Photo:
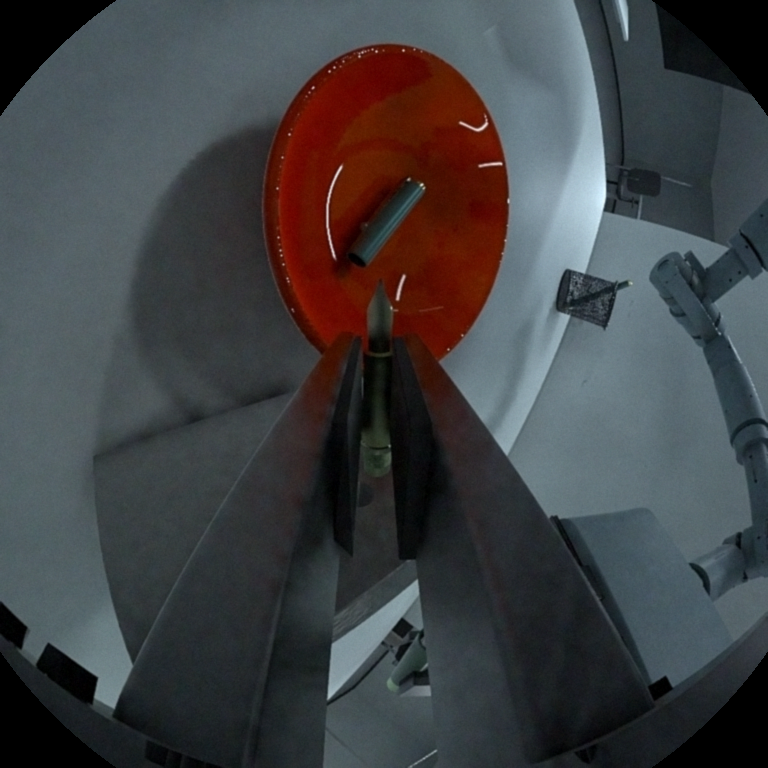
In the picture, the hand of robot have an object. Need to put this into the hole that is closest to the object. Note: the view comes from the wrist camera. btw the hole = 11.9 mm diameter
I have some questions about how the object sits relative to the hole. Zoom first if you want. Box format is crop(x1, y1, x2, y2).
crop(310, 340, 490, 520)
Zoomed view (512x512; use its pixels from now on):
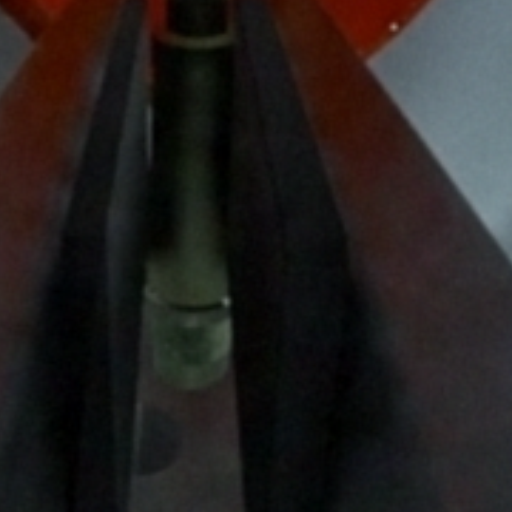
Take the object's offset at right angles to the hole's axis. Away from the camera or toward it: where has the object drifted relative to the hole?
Away from it
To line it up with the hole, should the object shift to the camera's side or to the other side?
the camera's side
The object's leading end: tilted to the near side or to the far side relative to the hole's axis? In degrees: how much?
0°
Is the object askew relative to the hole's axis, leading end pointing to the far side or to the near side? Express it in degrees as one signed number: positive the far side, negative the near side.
0
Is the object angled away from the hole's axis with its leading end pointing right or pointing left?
Right
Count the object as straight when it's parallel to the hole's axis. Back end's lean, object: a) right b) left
b
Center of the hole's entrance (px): x=134, y=438
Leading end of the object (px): x=190, y=367
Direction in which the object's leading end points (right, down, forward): [-0.03, 0.90, 0.44]
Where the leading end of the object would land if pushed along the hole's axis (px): x=185, y=413
